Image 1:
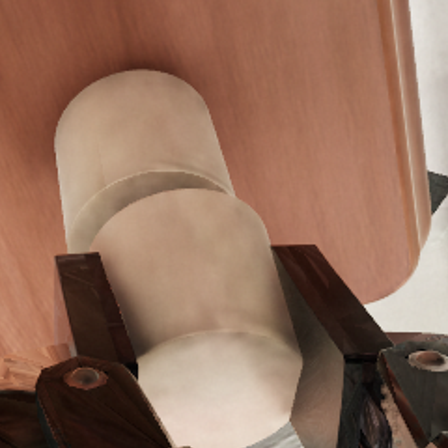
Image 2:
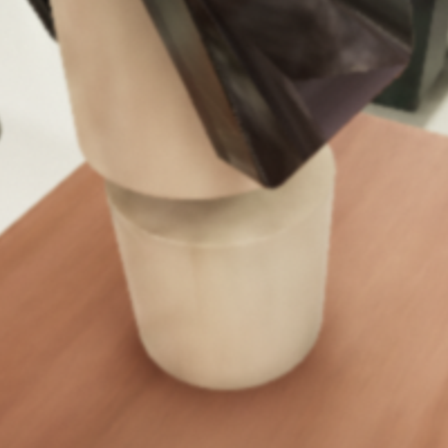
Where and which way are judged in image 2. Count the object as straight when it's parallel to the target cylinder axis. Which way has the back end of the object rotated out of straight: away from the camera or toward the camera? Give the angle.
Away from the camera, 2°
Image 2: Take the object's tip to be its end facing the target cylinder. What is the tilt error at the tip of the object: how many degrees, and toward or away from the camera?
2° toward the camera
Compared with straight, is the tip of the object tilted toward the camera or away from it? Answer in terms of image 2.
The tip is tilted 2° toward the camera.
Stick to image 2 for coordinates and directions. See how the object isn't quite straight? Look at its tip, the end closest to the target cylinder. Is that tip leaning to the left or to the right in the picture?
Left
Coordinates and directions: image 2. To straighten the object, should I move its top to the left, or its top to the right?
Top to the left
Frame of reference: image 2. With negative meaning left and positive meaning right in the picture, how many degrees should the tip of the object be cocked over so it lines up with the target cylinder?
3°
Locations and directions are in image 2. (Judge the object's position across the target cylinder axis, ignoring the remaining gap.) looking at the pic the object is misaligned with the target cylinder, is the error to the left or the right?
to the left
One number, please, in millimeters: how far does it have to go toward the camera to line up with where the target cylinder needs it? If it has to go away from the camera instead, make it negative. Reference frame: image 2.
+1.9 mm
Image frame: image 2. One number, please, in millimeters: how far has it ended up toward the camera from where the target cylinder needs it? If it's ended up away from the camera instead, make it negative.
-1.9 mm
